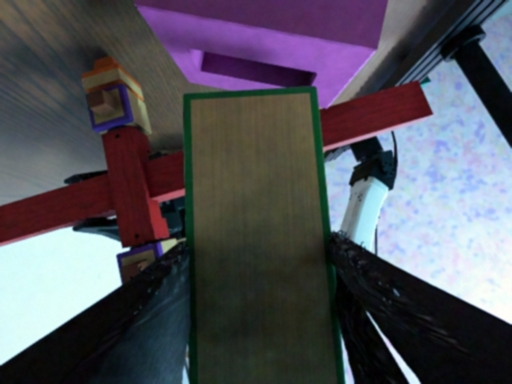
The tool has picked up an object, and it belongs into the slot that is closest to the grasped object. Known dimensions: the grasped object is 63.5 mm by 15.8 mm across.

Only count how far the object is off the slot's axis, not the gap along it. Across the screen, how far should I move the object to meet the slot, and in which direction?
1.5 mm to the left
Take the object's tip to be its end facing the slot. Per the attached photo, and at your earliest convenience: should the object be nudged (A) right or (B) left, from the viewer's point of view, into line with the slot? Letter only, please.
B
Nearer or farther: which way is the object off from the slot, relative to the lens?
Nearer
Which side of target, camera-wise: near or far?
Near.
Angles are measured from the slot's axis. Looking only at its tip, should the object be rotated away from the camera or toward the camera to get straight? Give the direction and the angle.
Toward the camera, 11°
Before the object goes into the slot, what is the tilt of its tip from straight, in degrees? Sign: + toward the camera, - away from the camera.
-11°
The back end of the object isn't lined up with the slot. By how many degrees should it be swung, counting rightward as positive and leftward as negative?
-14°
